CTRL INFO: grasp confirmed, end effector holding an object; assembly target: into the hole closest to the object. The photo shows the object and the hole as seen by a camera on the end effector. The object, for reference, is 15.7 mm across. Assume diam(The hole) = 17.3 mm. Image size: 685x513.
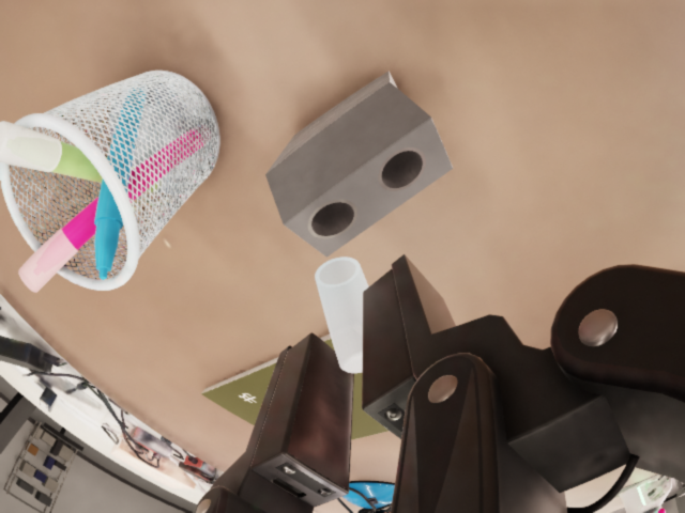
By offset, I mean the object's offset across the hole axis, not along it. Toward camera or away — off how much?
5.3 mm toward the camera.

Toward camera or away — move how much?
5.3 mm away from the camera.
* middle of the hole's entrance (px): [333, 219]
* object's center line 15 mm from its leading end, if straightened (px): [355, 310]
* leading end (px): [337, 272]
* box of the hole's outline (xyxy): [311, 202, 353, 236]
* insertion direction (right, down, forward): [-0.36, -0.73, 0.58]
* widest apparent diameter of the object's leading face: 47 px
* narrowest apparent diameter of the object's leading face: 28 px
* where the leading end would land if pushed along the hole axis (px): [313, 219]
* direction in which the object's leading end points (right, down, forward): [-0.26, -0.73, 0.63]

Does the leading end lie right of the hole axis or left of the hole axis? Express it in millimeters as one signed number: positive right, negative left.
-6.7
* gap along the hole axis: 26.4 mm
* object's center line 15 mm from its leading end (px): [350, 310]

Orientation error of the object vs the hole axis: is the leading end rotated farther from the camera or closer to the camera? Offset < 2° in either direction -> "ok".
farther

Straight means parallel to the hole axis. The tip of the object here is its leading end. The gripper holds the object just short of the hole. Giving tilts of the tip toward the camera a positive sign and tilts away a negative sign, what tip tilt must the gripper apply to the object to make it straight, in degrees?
+3°
